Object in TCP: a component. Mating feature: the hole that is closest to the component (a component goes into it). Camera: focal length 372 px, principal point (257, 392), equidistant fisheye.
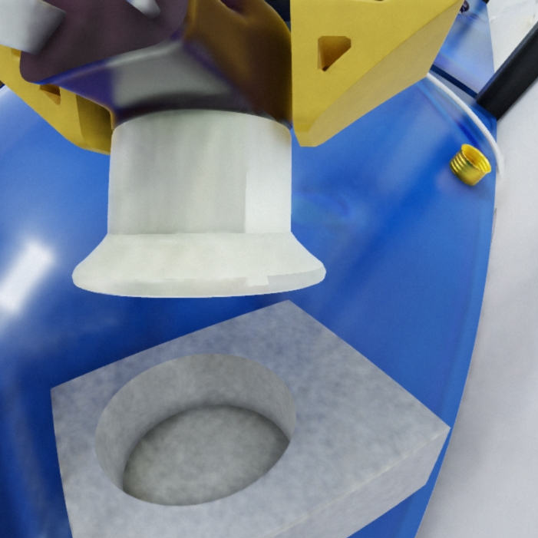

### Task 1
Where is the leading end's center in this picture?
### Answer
(198, 270)
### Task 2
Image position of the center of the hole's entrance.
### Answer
(191, 415)
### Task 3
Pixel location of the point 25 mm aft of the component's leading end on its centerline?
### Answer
(201, 145)
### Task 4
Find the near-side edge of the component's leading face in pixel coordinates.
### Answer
(221, 298)
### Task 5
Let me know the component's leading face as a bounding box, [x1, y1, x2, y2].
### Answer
[73, 256, 325, 299]
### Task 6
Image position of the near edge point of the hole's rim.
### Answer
(209, 502)
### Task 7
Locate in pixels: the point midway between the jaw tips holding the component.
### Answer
(194, 143)
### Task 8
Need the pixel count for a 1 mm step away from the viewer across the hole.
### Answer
2.9
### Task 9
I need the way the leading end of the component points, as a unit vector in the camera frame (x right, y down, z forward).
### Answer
[-0.04, 0.88, 0.47]
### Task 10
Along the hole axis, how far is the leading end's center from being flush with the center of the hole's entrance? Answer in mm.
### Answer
34 mm
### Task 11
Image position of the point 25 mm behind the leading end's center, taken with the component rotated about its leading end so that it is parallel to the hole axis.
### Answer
(178, 145)
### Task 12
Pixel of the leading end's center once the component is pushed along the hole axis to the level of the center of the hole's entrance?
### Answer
(221, 396)
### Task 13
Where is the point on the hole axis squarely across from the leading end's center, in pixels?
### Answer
(158, 289)
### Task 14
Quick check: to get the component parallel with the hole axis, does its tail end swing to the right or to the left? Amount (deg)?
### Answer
10° left
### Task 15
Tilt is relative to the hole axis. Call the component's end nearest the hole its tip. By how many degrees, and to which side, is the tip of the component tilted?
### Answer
10° to the left
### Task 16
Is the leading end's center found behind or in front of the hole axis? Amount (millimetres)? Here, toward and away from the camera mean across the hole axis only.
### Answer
4 mm behind
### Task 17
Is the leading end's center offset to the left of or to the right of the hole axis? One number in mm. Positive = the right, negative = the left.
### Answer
+8
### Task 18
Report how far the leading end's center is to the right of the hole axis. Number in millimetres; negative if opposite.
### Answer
+8
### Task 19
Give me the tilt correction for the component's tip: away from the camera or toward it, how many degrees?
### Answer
Away from the camera, 13°
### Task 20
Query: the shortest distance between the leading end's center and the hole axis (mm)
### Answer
9
